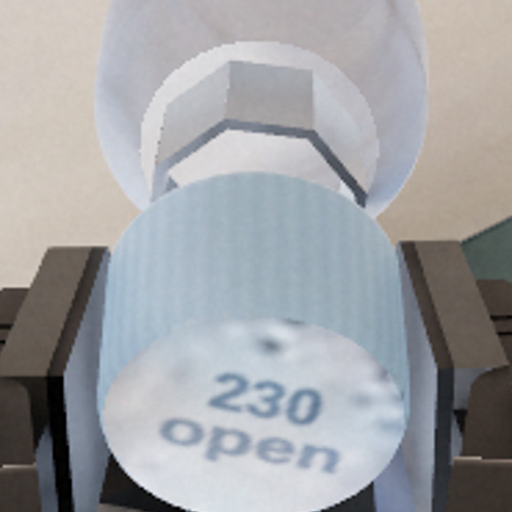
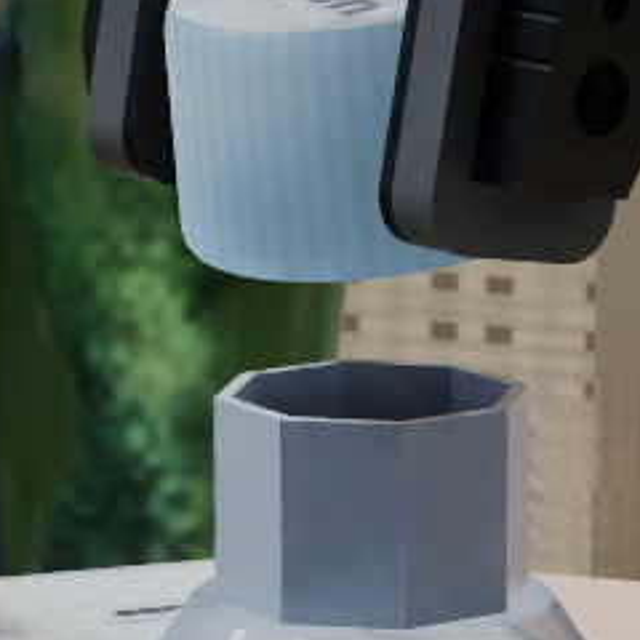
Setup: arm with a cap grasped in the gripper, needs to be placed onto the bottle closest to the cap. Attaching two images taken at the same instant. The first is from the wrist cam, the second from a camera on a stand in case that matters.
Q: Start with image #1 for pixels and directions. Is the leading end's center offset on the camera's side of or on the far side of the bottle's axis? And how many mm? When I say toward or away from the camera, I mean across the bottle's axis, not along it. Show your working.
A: Image #1: leading end at [254, 284], bottle at [255, 219]
Image #2: leading end at [373, 222], bottle at [372, 391]
Let g be the gap along the axis, d the offset away from image #1's camera, and s the offset to the right in image #1
s ≈ 0.2 mm
In image #1 it looks 7.5 mm out along the axis: 0.49 g + 0.87 d = 7.5
In image #2 it looks 15.0 mm out along the axis: 0.98 g - 0.13 d - 0.16 s = 15.0
Solving: g = 15.3 mm, d = 0.0 mm
Answer: 0.0 mm
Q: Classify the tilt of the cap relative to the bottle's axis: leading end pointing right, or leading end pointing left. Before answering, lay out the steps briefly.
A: Leading end at [254, 284]
20 mm back along its center line: [253, 410]
If it were straight, that would be at [249, 387]
The difference has a component of 5.8 px right
At about 9.65 px/mm, that's 5.8 / 9.65 = 0.6 mm
Its tail end leans asin(0.6 / 20) = 2° that way, so its leading end points left
Answer: left
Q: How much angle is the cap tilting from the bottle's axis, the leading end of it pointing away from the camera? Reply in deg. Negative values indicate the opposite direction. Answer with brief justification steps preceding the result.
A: Leading end at [254, 284]
20 mm back along its center line: [253, 410]
If it were straight, that would be at [249, 387]
The difference has a component of 24.7 px away from the camera
At about 7.69 px/mm, that's 24.7 / 7.69 = 3.2 mm
Its tail end leans asin(3.2 / 20) = 9° that way, so its leading end points towards the camera
Answer: -9
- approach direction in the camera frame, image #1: [0.04, -0.44, 0.90]
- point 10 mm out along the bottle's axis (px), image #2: [372, 281]
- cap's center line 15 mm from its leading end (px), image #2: [355, 61]
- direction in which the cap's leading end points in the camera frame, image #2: [0.09, 0.95, 0.31]
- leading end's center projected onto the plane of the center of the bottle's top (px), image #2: [374, 391]
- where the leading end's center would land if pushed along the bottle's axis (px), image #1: [257, 219]
